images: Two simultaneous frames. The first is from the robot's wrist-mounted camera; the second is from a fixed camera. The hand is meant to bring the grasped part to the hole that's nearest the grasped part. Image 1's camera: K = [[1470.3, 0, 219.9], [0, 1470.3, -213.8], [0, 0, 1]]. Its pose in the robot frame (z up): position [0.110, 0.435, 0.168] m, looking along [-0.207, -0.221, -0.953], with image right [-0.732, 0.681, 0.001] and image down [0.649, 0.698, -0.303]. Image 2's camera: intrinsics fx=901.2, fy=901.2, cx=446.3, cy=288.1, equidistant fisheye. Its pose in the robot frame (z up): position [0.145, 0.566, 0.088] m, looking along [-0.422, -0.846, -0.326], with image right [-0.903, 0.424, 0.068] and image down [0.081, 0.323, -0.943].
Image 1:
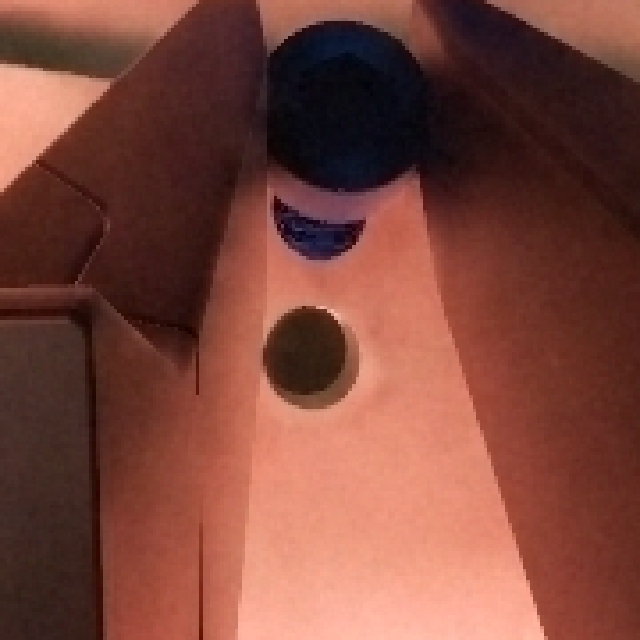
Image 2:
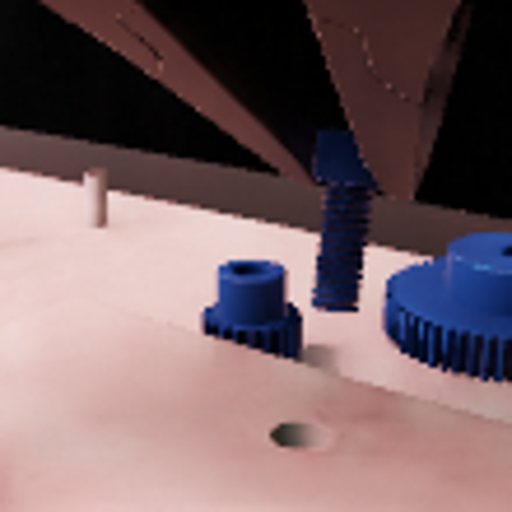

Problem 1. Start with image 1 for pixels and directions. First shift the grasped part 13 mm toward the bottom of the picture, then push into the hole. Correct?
Not yet. Swing the grasped part's back end 14° toward the bottom of the picture, pivoting on its leading end. Then make that move, and push it straight in.
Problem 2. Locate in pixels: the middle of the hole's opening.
(312, 357)
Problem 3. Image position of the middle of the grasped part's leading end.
(318, 212)
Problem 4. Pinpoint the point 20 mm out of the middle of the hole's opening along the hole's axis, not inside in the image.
(327, 373)
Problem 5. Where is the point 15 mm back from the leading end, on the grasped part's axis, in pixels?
(331, 158)
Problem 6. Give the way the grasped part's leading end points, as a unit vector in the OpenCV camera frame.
[-0.01, 0.52, 0.85]
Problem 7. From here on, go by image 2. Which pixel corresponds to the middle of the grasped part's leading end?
(333, 308)
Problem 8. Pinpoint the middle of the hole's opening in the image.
(299, 434)
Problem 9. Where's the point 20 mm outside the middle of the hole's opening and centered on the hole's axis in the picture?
(299, 313)
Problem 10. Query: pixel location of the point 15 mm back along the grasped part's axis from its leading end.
(346, 215)
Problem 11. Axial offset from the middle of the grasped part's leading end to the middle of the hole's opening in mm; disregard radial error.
16 mm
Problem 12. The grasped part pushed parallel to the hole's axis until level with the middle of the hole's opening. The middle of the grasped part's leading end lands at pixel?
(331, 401)
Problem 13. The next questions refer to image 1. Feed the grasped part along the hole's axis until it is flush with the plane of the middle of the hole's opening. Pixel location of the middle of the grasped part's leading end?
(307, 216)
